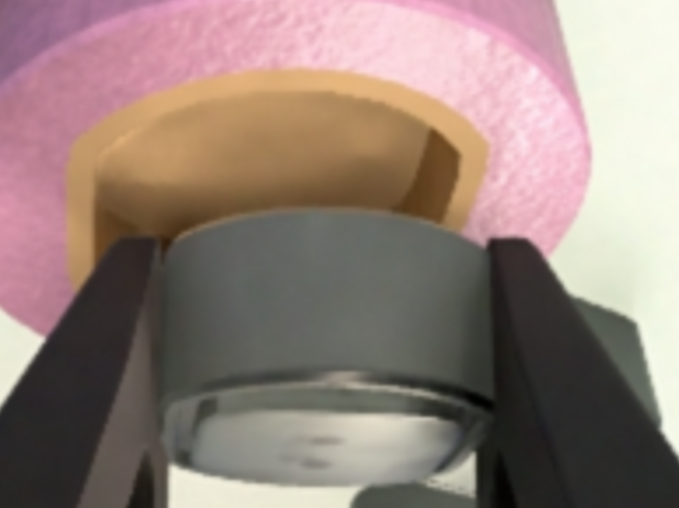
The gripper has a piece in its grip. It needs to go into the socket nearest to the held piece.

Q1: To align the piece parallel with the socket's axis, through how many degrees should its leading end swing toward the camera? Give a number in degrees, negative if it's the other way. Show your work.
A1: If it were straight, the piece would be seen about 57° from end-on
It's seen about 67° from end-on
Its tail end leans 67 - 57 = 10° away from the camera, so its leading end points toward the camera
Final answer: -10
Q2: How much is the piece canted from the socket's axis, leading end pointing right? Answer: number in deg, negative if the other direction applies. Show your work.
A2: Leading end at (322, 277)
10 mm back along its center line: (322, 403)
If it were straight, that would be at (336, 393)
The difference has a component of 15.0 px left
At about 13.67 px/mm, that's 15.0 / 13.67 = 1.1 mm
Its tail end leans asin(1.1 / 10) = 6° that way, so its leading end points right
Final answer: 6
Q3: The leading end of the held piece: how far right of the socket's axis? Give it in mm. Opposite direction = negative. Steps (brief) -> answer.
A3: Leading end at (322, 277), socket at (271, 222)
Gap along the axis ≈ 3.8 mm
Pushed straight in, it lands at (317, 236)
Its miss has a component of 44.1 px right
Scale that way ≈ 12.97 px/mm
Offset = 44.1 / 12.97 = 3.4 mm
Final answer: 3.4
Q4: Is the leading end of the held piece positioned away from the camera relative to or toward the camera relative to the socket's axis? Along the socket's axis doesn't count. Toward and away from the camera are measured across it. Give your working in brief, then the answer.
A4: Leading end at (322, 277), socket at (271, 222)
Gap along the axis ≈ 3.8 mm
Pushed straight in, it lands at (317, 236)
Its miss has a component of 19.0 px away from the camera
Scale that way ≈ 7.39 px/mm
Offset = 19.0 / 7.39 = 2.6 mm
Final answer: Away
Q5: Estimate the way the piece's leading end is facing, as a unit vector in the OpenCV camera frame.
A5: [0.01, -0.93, 0.37]
